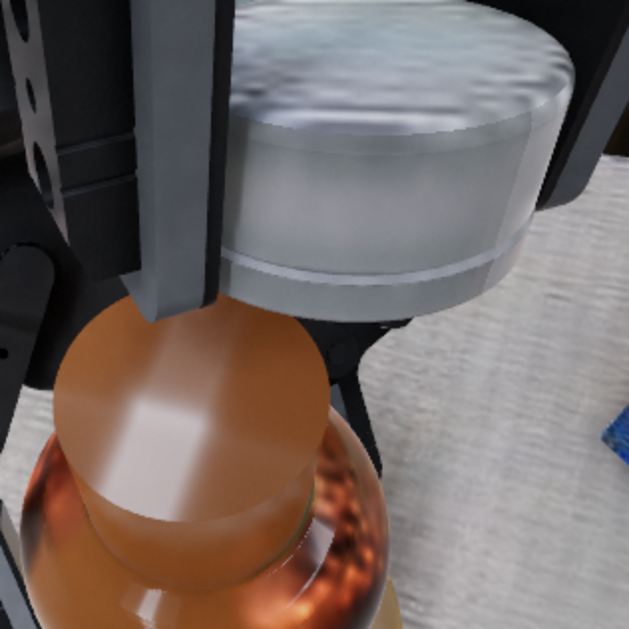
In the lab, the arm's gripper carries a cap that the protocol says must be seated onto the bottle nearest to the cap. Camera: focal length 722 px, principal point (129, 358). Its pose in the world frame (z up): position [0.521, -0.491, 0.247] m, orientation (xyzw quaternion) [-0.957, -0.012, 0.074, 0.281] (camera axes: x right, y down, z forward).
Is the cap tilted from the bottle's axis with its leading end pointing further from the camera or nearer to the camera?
Nearer
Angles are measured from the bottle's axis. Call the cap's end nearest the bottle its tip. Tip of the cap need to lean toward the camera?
No
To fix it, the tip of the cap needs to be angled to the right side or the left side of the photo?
It needs to be angled to the right side.
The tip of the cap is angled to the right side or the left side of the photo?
It is angled to the left side.
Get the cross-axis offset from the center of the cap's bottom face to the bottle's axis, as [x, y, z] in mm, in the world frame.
[-17.4, -16.3, 0.0]
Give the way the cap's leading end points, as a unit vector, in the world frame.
[-0.05, -0.26, -0.96]
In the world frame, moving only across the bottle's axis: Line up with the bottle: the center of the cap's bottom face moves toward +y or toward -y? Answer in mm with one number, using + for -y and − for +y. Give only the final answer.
16.3
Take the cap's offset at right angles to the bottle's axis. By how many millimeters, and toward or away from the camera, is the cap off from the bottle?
17.1 mm away from the camera.
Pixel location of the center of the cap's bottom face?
(331, 213)
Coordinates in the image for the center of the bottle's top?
(187, 389)
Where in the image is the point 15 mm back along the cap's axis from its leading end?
(349, 87)
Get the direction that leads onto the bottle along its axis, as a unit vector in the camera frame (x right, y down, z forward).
[0.14, 0.54, 0.83]
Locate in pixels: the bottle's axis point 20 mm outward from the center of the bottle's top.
(173, 288)
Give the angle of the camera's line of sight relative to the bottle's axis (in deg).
31°
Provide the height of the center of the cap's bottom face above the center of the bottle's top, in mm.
12.4 mm
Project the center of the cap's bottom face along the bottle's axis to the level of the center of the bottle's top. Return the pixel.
(322, 280)
